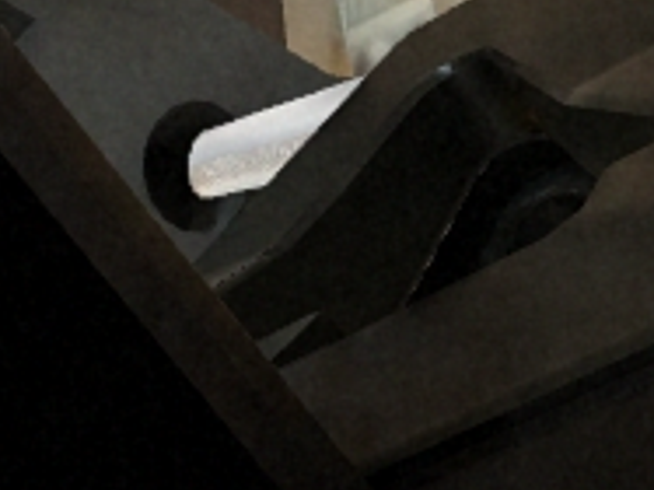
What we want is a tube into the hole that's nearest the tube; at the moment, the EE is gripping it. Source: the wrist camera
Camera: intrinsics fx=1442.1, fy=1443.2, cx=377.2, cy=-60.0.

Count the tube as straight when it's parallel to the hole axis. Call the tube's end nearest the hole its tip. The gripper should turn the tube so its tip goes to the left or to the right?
So the tip goes to the right.
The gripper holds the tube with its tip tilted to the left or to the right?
The tip is tilted to the left.
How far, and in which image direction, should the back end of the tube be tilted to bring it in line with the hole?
15° to the left
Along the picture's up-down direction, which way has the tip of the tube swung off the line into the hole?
Upward
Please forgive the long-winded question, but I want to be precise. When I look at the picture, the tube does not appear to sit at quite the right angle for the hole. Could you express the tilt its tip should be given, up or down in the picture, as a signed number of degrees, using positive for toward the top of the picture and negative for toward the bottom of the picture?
-3°
